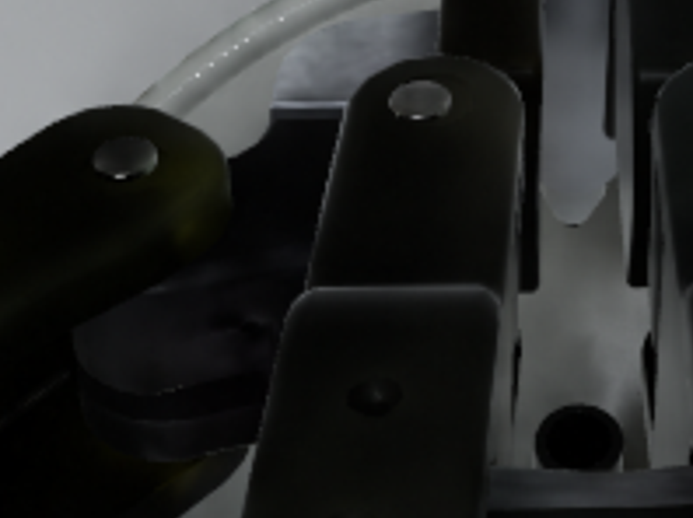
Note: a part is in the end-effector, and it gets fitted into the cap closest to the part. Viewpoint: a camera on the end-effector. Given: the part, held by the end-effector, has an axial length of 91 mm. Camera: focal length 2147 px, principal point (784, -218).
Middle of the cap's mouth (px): (579, 440)
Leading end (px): (571, 226)
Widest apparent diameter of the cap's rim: 66 px
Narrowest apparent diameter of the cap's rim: 56 px
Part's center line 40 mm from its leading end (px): (579, 14)
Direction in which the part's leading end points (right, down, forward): [-0.09, 0.64, 0.76]
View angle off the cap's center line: 34.8°
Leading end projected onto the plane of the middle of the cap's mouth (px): (566, 402)
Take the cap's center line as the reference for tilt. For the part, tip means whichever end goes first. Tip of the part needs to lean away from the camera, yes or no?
No
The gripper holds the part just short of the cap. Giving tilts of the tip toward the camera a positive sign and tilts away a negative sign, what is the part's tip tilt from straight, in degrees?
-11.9°
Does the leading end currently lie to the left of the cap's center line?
Yes
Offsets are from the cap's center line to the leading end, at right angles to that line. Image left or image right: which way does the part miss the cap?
Image left
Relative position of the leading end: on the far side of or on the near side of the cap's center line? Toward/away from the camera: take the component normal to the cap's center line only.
Far side
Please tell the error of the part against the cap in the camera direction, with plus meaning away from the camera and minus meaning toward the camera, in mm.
+5.0 mm
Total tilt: 11.9°
